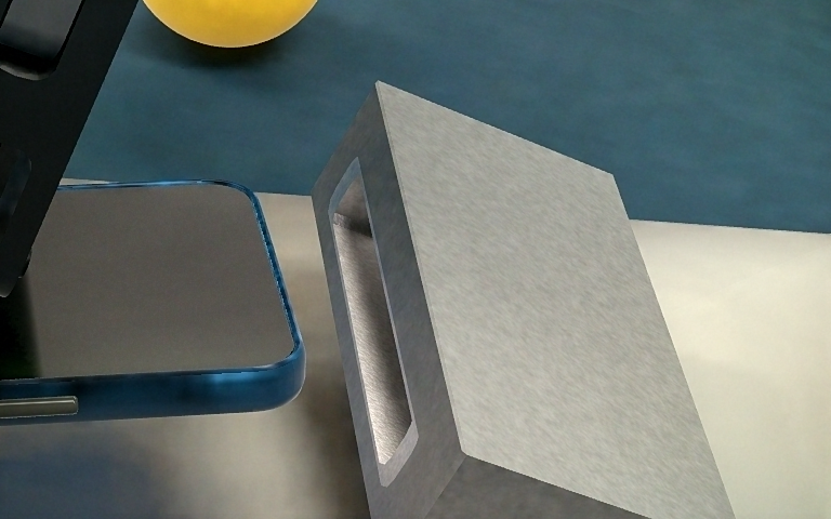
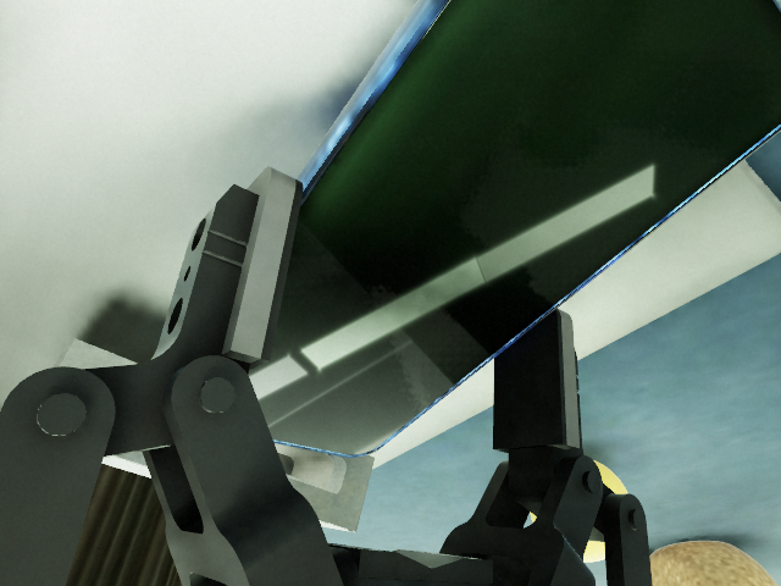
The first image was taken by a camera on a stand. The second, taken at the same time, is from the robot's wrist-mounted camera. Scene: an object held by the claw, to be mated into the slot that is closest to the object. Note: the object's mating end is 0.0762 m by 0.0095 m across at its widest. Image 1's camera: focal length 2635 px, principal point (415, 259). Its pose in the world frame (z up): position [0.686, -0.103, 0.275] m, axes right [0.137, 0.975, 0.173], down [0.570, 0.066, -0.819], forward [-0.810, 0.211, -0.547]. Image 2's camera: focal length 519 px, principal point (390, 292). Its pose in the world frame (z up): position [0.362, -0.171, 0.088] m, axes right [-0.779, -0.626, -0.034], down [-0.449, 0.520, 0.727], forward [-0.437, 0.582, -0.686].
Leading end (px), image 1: (282, 285)
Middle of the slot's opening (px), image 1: (369, 312)
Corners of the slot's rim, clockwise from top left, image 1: (358, 171), (412, 424), (381, 472), (331, 216)
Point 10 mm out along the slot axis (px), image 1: (320, 294)
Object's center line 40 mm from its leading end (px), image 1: (59, 296)
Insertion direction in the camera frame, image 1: [0.87, 0.33, 0.37]
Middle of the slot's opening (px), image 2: (237, 438)
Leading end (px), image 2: (267, 431)
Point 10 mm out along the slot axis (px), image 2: (248, 437)
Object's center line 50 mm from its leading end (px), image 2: (353, 344)
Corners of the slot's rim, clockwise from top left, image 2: (131, 379), (336, 457), (327, 488), (113, 414)
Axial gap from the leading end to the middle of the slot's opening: 15.9 mm
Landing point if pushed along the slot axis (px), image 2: (249, 433)
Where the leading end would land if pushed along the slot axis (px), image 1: (359, 313)
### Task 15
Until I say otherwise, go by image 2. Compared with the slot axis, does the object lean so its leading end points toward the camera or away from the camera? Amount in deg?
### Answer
Toward, 9 deg
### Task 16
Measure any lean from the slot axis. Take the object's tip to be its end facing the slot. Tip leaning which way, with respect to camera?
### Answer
Toward the camera.
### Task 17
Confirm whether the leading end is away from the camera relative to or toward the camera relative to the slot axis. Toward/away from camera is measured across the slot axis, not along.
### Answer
Away
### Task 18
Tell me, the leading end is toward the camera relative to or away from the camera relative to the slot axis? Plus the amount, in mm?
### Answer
Away, 4.2 mm
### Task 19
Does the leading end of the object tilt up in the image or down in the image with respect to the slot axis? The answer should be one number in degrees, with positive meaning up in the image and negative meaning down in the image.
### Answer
-23
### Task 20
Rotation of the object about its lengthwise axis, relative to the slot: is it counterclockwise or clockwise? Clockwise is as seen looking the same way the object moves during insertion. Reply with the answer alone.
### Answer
Counterclockwise
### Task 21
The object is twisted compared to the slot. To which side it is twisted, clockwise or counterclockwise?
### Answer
Counterclockwise
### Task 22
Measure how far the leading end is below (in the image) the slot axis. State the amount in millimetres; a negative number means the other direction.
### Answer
-1.1
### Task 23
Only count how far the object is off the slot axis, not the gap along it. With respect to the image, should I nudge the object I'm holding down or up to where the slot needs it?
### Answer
down
